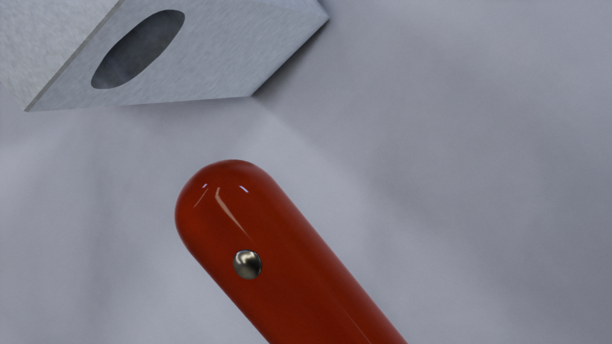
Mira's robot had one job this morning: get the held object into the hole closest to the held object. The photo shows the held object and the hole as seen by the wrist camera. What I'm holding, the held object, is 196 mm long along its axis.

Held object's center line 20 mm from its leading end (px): (275, 267)
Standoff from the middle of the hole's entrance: 23.8 mm

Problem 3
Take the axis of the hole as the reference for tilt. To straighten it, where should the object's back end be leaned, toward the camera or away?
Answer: It should be leaned toward the camera.

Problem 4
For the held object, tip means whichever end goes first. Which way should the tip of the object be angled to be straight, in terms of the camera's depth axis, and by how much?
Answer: Away from the camera, 4.6°
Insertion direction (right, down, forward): [-0.63, -0.77, 0.11]
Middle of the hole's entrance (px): (138, 50)
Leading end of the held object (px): (195, 173)
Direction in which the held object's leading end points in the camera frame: [-0.65, -0.76, 0.03]

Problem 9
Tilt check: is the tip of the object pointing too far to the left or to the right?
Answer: left

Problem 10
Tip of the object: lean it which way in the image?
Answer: Right

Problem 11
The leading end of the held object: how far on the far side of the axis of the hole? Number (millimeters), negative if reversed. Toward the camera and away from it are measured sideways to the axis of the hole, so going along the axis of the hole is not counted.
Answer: -3.4
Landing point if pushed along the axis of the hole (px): (108, 62)
